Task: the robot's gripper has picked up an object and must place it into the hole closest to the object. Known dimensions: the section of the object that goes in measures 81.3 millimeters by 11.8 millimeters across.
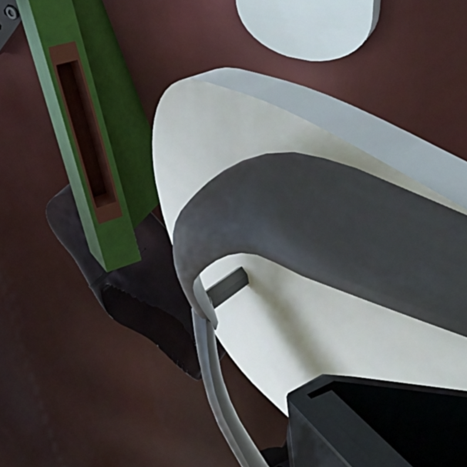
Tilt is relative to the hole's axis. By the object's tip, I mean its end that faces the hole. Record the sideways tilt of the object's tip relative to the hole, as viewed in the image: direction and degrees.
Left, 7°
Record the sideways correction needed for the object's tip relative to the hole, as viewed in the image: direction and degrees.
Right, 7°
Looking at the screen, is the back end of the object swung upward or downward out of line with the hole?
downward
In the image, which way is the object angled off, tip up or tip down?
Tip up
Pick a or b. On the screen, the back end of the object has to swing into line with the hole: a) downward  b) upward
b
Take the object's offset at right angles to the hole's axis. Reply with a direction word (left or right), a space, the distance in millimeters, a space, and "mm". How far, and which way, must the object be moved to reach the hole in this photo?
right 10.6 mm
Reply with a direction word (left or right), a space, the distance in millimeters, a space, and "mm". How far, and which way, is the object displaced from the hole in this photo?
left 10.6 mm
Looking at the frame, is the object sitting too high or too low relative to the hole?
Too high
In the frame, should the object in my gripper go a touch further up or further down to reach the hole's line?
down
